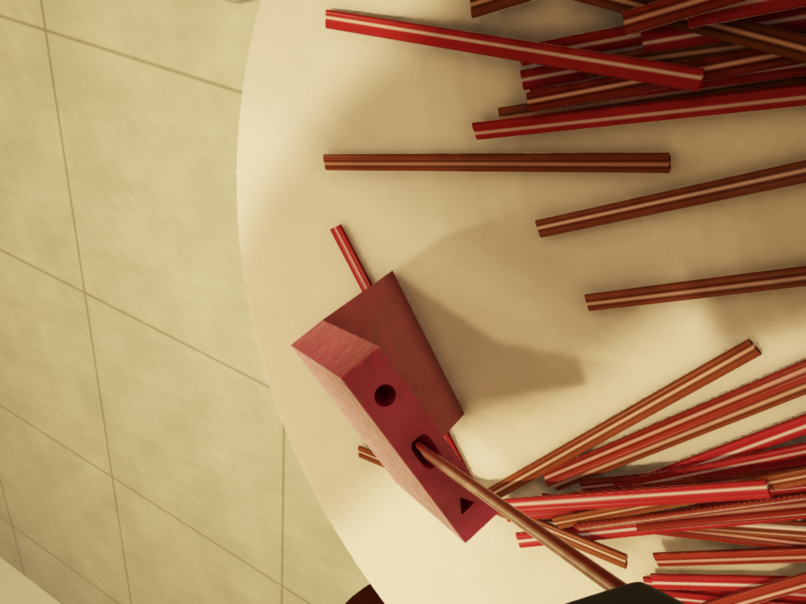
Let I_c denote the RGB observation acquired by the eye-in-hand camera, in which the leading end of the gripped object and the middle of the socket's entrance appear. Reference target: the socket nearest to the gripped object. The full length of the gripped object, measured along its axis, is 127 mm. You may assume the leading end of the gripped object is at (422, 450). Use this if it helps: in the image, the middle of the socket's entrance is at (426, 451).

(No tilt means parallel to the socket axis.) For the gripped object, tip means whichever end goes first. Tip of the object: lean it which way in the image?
Left

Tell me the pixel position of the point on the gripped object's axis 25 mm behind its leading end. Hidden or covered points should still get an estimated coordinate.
(455, 473)

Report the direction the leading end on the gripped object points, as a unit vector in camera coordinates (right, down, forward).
[-0.29, -0.04, 0.96]

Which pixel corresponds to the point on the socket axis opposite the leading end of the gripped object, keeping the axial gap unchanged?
(437, 459)

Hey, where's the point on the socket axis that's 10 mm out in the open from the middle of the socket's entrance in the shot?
(441, 462)

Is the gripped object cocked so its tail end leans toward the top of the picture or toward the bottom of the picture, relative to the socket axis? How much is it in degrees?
Up, 4°

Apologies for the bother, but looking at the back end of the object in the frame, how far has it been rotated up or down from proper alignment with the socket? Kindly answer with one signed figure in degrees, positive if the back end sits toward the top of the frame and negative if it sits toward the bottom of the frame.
+4°

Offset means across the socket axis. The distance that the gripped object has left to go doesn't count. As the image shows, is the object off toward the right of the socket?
No

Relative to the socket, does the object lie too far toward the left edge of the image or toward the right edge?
It lies too far toward the left edge.

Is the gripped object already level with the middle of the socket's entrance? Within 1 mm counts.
No

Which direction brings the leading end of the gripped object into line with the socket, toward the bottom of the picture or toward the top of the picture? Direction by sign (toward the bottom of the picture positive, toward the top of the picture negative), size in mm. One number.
3

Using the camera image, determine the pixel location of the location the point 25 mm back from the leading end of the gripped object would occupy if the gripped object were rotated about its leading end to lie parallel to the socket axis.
(463, 479)

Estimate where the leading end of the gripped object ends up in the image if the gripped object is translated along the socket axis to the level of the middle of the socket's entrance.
(412, 443)
